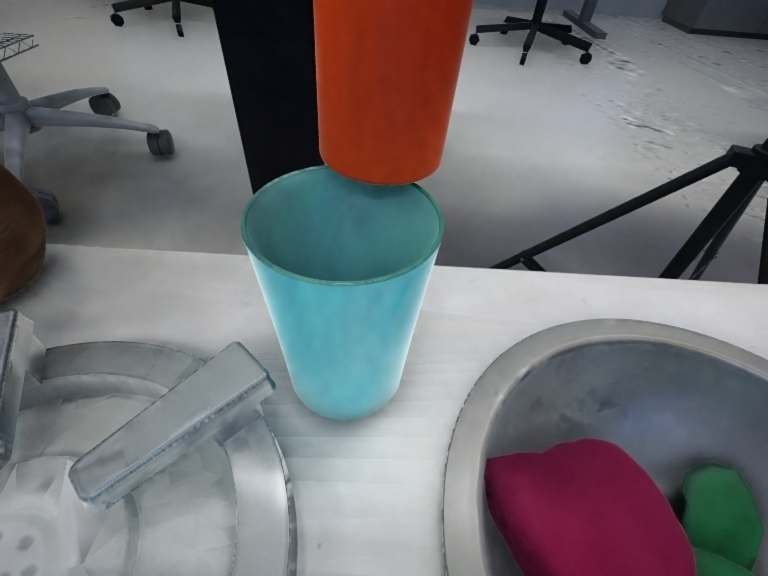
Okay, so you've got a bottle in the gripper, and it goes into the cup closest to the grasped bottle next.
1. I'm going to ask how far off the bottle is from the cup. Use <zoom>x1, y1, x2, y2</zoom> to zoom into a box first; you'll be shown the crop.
<zoom>160, 0, 610, 450</zoom>
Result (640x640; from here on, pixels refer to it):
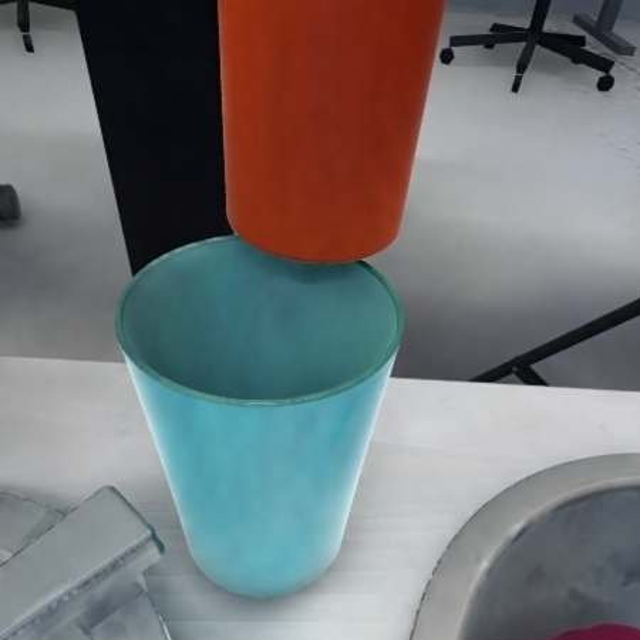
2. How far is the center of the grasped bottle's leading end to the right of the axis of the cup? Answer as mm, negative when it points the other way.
+9
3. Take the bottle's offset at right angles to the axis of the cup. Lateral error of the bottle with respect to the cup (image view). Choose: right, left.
Right
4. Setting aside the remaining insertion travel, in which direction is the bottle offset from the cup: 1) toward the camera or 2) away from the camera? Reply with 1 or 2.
2
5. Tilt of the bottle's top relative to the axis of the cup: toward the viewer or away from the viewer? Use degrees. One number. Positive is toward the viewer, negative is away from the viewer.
-1
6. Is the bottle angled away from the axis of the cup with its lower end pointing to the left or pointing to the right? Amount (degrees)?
Left, 1°
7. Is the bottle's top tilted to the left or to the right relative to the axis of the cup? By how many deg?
Right, 1°
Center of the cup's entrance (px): [262, 304]
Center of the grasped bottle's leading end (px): [313, 221]
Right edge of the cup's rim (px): [397, 308]
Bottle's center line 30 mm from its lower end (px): [328, 42]
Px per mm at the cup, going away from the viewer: 3.5
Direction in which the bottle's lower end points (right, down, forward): [-0.08, 0.70, 0.70]
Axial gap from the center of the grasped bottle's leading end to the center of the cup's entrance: 2 mm
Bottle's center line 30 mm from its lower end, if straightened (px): [324, 42]
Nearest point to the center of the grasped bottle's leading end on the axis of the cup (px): [262, 294]
